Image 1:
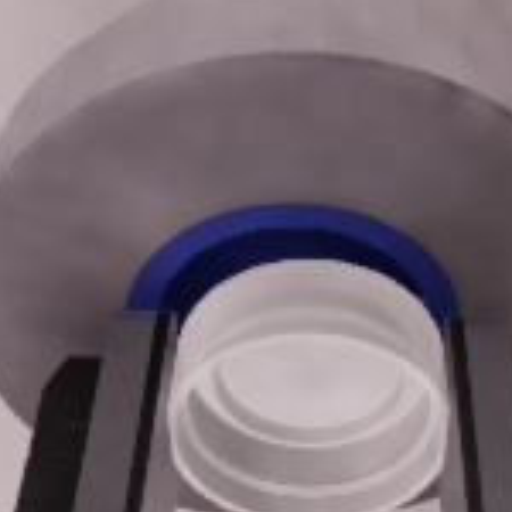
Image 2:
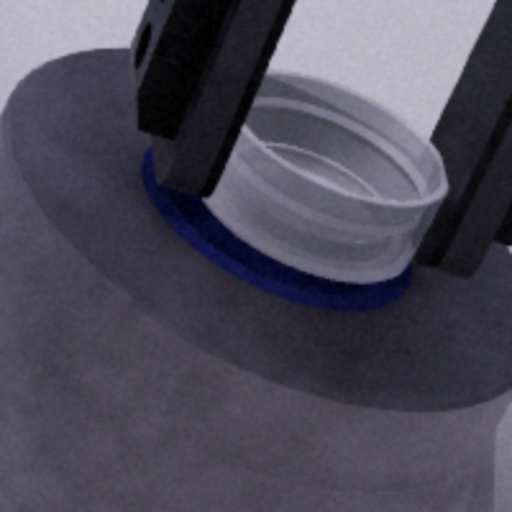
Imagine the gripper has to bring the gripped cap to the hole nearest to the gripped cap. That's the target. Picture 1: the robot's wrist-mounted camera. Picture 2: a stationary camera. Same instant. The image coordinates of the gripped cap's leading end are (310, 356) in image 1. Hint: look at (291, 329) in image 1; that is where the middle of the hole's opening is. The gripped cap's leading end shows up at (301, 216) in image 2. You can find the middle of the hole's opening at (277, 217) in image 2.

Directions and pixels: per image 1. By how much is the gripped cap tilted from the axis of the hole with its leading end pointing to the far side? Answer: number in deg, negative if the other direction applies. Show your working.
If it were straight, the gripped cap would be seen about 47° from end-on
It's seen about 45° from end-on
Its tail end leans 47 - 45 = 2° to the near side, so its leading end points to the far side
Answer: 2

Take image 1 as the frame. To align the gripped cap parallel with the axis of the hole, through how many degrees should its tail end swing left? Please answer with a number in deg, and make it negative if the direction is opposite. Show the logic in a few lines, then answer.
Leading end at (310, 356)
10 mm back along its center line: (309, 418)
If it were straight, that would be at (310, 420)
The difference has a component of 1.7 px left
At about 8.83 px/mm, that's 1.7 / 8.83 = 0.2 mm
Its tail end leans asin(0.2 / 10) = 1° that way, so its leading end points right
Answer: -1

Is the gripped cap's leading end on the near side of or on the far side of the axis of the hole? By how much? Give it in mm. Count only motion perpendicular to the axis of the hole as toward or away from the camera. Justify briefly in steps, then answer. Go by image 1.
Image 1: leading end at (310, 356), hole at (291, 329)
Image 2: leading end at (301, 216), hole at (277, 217)
Let g be the gap along the axis, d the offset away from image 1's camera, and s the offset to the right in image 1
s ≈ 2.2 mm
In image 1 it looks 3.2 mm out along the axis: 0.72 g + 0.69 d - 0.01 s = 3.2
In image 2 it looks 1.5 mm out along the axis: 0.88 g - 0.45 d + 0.14 s = 1.5
Solving: g = 2.4 mm, d = 2.1 mm
Answer: 2.1 mm to the far side

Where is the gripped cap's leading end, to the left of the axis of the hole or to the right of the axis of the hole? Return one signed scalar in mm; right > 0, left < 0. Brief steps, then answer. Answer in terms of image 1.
Leading end at (310, 356), hole at (291, 329)
Gap along the axis ≈ 2.4 mm
Pushed straight in, it lands at (310, 341)
Its miss has a component of 18.1 px right
Scale that way ≈ 8.41 px/mm
Offset = 18.1 / 8.41 = 2.2 mm
Answer: 2.2
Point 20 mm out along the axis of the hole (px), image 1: (291, 461)
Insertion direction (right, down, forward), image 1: [-0.01, -0.68, 0.73]
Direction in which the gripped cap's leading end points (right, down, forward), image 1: [0.01, -0.65, 0.76]
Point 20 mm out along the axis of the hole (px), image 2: (339, 98)
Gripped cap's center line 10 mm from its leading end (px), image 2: (330, 155)
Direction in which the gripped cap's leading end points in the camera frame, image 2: [-0.39, 0.82, 0.43]
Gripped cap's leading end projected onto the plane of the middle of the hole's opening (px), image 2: (293, 231)

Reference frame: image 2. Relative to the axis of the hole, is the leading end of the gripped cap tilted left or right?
Right
